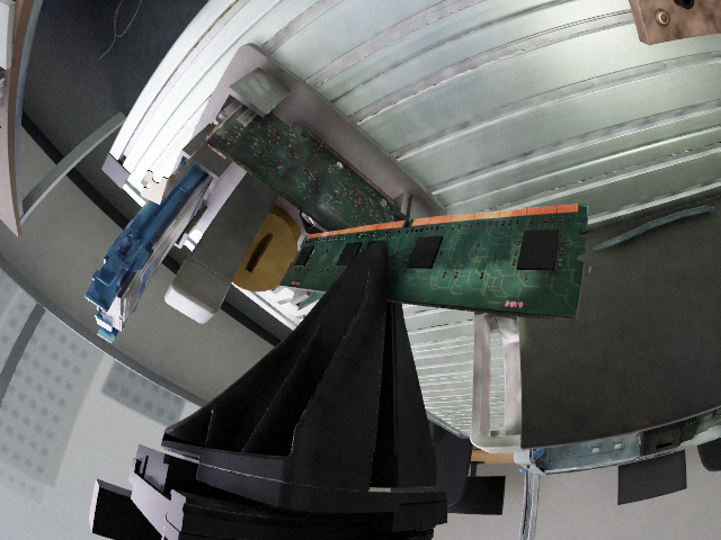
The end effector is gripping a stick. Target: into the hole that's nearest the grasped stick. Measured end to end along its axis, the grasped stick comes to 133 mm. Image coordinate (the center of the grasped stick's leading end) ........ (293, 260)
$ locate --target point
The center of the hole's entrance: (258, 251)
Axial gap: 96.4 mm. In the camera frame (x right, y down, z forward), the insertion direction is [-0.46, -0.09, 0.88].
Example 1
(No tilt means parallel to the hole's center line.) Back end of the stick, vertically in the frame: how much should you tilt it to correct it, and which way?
3.8°, down

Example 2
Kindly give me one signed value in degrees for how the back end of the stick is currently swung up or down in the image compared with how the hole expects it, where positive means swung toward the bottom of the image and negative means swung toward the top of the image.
-3.8°

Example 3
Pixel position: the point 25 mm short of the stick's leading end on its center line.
(319, 259)

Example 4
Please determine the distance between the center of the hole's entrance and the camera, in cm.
25.9 cm

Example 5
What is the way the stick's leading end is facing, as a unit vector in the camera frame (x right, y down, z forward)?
[-0.63, -0.01, 0.77]
